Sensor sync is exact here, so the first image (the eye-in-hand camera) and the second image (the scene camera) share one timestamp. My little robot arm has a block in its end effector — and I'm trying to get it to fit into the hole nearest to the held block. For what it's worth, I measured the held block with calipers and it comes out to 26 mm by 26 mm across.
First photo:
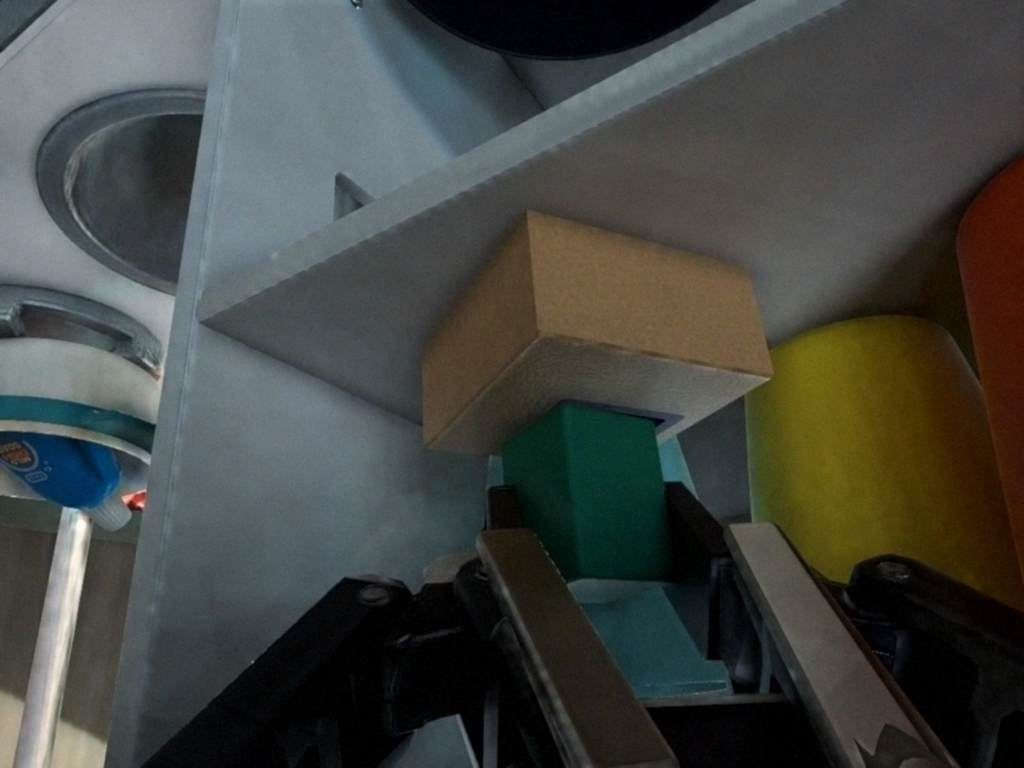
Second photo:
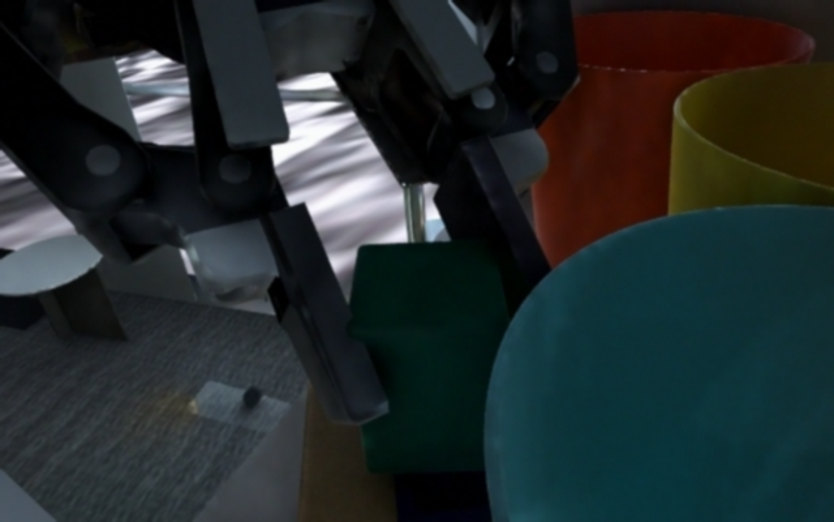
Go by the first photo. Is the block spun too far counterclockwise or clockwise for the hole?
Clockwise
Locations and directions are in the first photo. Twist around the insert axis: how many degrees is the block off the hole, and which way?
5.9°, clockwise
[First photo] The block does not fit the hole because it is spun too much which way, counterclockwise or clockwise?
clockwise
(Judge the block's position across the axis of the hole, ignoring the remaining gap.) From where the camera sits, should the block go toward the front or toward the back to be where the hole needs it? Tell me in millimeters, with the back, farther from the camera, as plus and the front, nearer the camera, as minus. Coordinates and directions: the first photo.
+8.8 mm
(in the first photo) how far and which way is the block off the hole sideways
3.2 mm left
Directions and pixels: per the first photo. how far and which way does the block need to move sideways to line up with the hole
3.2 mm right
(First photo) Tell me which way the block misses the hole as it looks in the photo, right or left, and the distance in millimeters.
Left, 3.2 millimeters
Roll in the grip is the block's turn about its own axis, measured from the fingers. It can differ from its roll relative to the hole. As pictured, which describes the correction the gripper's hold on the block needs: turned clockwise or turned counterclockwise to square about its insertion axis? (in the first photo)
It needs to be turned counterclockwise.
